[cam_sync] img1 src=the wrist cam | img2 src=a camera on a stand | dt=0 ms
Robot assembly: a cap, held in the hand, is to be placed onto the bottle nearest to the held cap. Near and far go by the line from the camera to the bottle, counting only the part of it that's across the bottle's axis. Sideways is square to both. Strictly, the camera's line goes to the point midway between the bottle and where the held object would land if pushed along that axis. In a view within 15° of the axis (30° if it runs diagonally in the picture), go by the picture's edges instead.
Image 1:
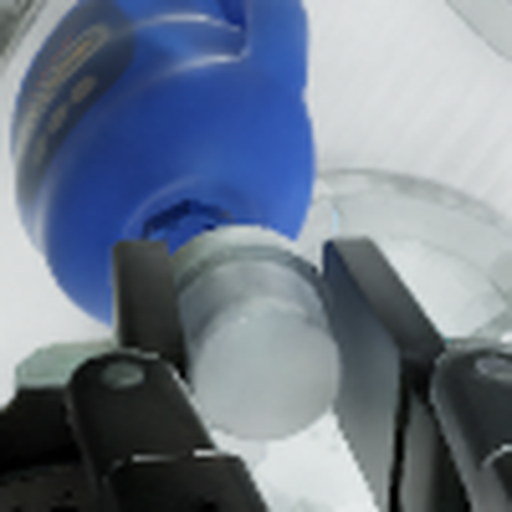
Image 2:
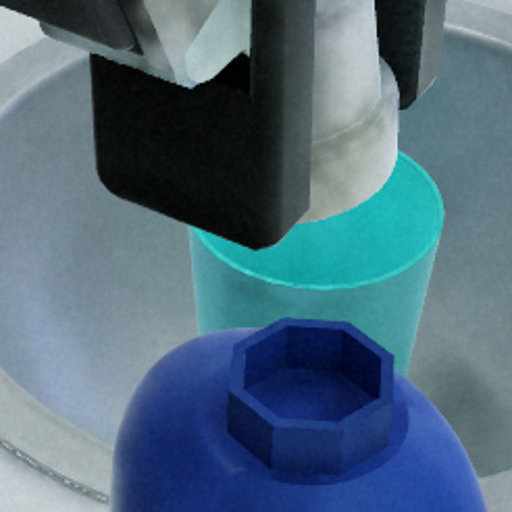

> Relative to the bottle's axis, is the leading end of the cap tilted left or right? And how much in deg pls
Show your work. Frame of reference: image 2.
Leading end at (280, 155)
10 mm back along its center line: (278, 79)
If it were straight, that would be at (284, 79)
The difference has a component of 6.5 px left
At about 9.65 px/mm, that's 6.5 / 9.65 = 0.7 mm
Its rear end leans asin(0.7 / 10) = 4° that way, so its leading end points right
=> Right, 4 deg

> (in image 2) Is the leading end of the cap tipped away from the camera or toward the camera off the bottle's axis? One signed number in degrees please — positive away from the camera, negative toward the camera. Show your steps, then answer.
Leading end at (280, 155)
10 mm back along its center line: (278, 79)
If it were straight, that would be at (284, 79)
The difference has a component of 0.7 px away from the camera
At about 5.69 px/mm, that's 0.7 / 5.69 = 0.1 mm
Its rear end leans asin(0.1 / 10) = 1° that way, so its leading end points toward the camera
=> -1

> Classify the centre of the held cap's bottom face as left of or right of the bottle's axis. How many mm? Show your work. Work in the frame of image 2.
Leading end at (280, 155), bottle at (312, 372)
Gap along the axis ≈ 27.6 mm
Pushed straight on, it lands at (269, 344)
Its miss has a component of 44.9 px left
Scale that way ≈ 8.85 px/mm
Offset = 44.9 / 8.85 = 5.1 mm
=> Left, 5.1 mm

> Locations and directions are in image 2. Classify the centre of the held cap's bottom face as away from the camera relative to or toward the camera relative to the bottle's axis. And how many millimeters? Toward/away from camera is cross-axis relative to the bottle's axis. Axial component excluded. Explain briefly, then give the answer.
Image 2: leading end at (280, 155), bottle at (312, 372)
Image 1: leading end at (236, 305), bottle at (196, 269)
Let g be the gap along the axis, d the offset away from image 2's camera, and s the offset to the right in image 2
s ≈ -5.1 mm
In image 2 it looks 23.0 mm out along the axis: 0.73 g + 0.68 d + 0.01 s = 23.0
In image 1 it looks 3.5 mm across the axis (right is positive): 0.99 d + 0.14 s = 3.5
Solving: g = 27.6 mm, d = 4.3 mm
=> Away, 4.3 mm

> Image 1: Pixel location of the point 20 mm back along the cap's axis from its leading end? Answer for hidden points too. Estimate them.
(261, 364)

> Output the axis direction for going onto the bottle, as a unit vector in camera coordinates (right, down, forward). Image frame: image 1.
[-0.03, -0.37, 0.93]

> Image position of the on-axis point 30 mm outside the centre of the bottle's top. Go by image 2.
(328, 164)

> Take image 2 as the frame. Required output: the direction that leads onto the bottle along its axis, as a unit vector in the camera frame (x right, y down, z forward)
[0.03, 0.74, 0.67]

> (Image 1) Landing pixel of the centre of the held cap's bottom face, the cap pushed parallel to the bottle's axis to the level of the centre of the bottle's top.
(205, 232)
